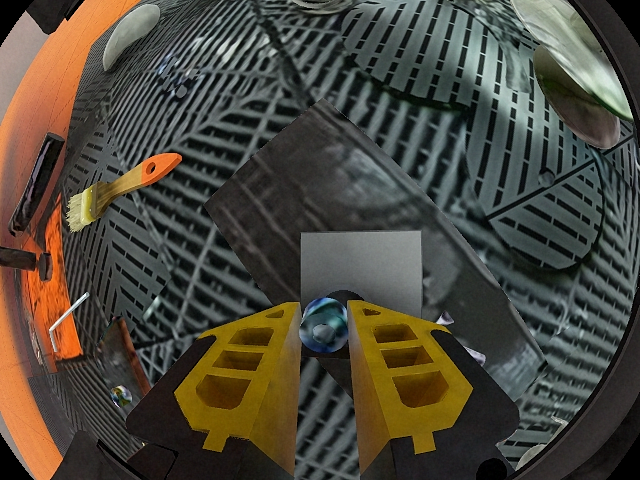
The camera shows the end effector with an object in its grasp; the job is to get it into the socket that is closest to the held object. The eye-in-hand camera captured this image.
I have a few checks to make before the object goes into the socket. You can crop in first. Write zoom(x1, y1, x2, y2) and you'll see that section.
zoom(270, 240, 430, 400)
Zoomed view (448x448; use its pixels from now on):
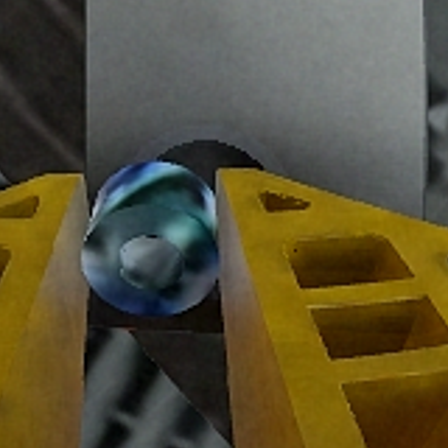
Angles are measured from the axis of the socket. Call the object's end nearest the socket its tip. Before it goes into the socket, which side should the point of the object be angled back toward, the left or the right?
It should be angled back toward the right.
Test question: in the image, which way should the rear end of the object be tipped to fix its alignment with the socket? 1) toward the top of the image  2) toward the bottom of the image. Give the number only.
1
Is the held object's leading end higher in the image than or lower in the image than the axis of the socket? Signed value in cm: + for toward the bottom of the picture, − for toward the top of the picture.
-0.2
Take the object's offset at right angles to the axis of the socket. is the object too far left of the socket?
yes
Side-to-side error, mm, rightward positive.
-6 mm
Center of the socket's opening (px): (204, 213)
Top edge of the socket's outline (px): (205, 140)
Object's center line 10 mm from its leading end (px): (152, 250)
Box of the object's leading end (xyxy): [95, 158, 218, 262]
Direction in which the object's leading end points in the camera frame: [0.08, -0.24, 0.97]
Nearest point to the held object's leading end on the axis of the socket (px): (199, 225)
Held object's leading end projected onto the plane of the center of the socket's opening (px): (164, 202)
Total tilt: 19.9°
